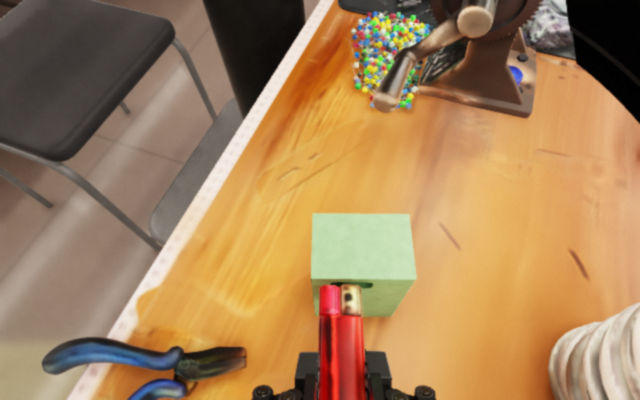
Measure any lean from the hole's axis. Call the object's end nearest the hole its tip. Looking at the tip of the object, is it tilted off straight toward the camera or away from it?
Away
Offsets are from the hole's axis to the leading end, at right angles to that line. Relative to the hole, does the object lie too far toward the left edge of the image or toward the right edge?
It lies too far toward the left edge.
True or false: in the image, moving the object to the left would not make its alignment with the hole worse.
False
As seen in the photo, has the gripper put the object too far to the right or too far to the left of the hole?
It has put it too far to the left.
